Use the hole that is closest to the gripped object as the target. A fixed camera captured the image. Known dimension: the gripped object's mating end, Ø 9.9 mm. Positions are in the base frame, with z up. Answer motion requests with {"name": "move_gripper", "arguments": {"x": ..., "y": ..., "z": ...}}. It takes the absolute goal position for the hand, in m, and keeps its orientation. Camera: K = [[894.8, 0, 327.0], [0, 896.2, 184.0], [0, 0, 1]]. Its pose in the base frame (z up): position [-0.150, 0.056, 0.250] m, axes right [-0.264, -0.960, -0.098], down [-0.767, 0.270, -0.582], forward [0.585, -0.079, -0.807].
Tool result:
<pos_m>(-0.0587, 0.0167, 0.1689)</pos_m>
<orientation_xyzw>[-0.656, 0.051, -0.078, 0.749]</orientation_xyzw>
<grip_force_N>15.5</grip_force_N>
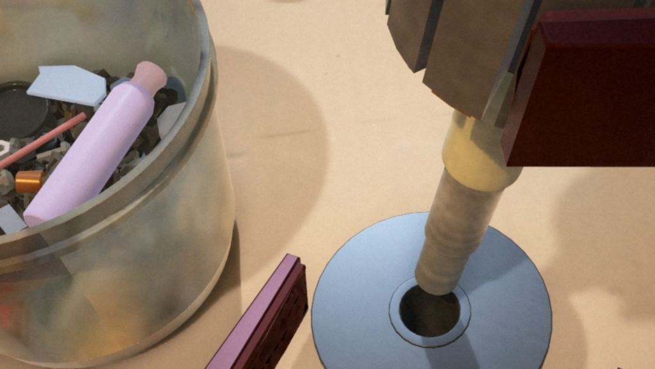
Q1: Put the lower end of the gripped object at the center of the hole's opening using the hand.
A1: {"name": "move_gripper", "arguments": {"x": -0.0614, "y": 0.0191, "z": 0.1600}}
